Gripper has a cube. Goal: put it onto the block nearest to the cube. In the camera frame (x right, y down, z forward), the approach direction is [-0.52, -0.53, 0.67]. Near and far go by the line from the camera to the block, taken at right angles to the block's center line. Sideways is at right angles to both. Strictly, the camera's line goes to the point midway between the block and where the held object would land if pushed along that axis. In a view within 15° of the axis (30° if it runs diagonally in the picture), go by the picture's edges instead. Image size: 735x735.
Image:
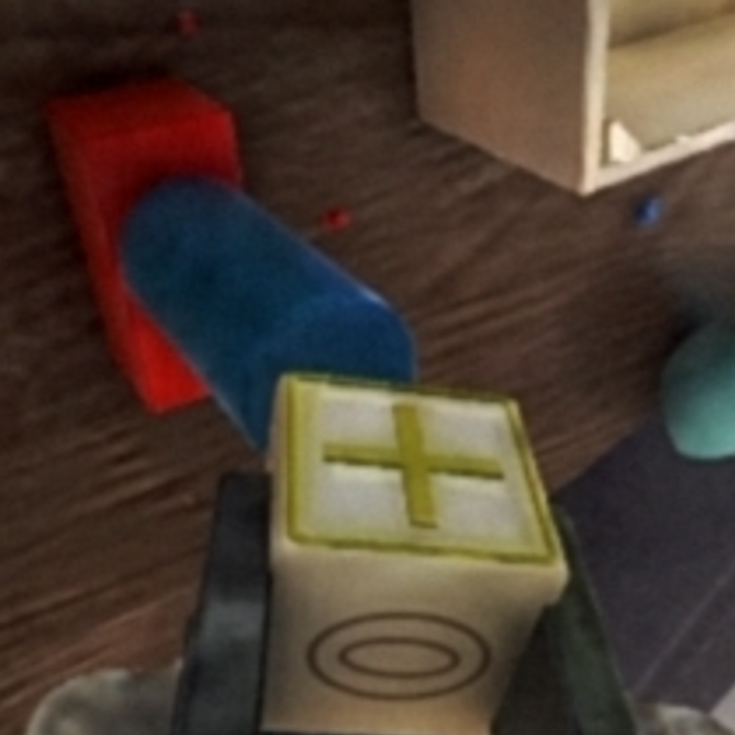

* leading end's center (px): (378, 475)
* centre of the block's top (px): (336, 390)
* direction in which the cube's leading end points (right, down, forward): [-0.07, -0.65, 0.76]
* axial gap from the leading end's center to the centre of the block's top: 21.5 mm
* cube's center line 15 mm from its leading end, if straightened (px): (441, 541)

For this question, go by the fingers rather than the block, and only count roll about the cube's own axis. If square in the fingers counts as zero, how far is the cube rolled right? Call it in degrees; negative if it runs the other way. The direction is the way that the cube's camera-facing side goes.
0

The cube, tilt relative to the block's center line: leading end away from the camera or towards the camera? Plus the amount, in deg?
15 deg away

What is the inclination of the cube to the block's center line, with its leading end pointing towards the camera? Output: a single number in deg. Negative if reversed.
-15

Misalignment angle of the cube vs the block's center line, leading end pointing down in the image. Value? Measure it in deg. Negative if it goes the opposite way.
-24

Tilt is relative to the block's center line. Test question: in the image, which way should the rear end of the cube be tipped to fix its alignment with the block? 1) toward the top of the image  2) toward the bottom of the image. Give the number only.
1

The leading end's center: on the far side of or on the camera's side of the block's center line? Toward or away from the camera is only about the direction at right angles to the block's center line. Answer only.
camera's side

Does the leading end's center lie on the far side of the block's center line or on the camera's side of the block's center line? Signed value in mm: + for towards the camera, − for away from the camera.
+2.9
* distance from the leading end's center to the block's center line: 5.1 mm
